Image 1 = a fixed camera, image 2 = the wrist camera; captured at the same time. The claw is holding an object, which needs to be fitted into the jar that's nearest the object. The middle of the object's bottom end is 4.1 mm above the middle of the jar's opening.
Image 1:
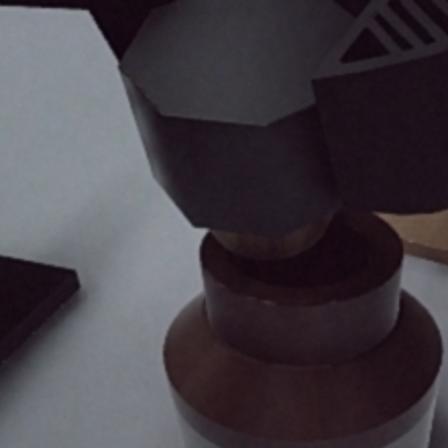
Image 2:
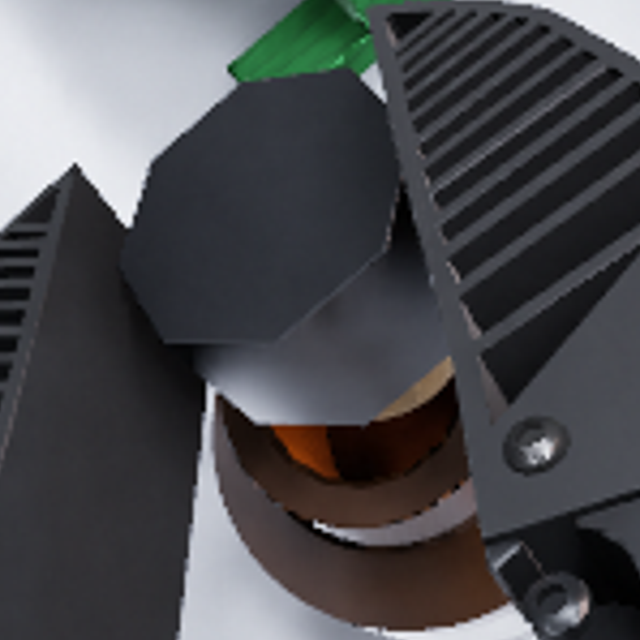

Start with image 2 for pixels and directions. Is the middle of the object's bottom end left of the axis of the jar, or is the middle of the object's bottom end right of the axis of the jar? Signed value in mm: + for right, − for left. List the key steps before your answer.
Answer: Leading end at (387, 339), jar at (358, 376)
Gap along the axis ≈ 4.1 mm
Pushed straight in, it lands at (397, 349)
Its miss has a component of 40.2 px right
Scale that way ≈ 8.68 px/mm
Offset = 40.2 / 8.68 = 4.6 mm
=> 4.6
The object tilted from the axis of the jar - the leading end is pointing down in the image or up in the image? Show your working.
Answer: Leading end at (387, 339)
20 mm back along its center line: (302, 248)
If it were straight, that would be at (333, 281)
The difference has a component of 40.2 px up in the image
At about 9.62 px/mm, that's 40.2 / 9.62 = 4.2 mm
Its rear end leans asin(4.2 / 20) = 12° that way, so its leading end points down in the image
=> down
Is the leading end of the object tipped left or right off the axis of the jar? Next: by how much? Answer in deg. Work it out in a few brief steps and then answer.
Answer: Leading end at (387, 339)
20 mm back along its center line: (302, 248)
If it were straight, that would be at (333, 281)
The difference has a component of 32.7 px left
At about 9.86 px/mm, that's 32.7 / 9.86 = 3.3 mm
Its rear end leans asin(3.3 / 20) = 9° that way, so its leading end points right
=> 9 degrees right
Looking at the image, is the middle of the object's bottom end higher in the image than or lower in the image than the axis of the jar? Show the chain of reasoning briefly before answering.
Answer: Leading end at (387, 339), jar at (358, 376)
Gap along the axis ≈ 4.1 mm
Pushed straight in, it lands at (397, 349)
Its miss has a component of 22.6 px up in the image
Scale that way ≈ 8.61 px/mm
Offset = 22.6 / 8.61 = 2.6 mm
=> higher
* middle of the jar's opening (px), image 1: (302, 244)
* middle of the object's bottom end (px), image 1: (270, 217)
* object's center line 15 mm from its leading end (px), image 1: (260, 140)
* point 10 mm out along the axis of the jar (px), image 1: (300, 188)
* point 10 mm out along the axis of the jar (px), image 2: (331, 352)
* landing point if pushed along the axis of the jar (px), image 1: (272, 239)
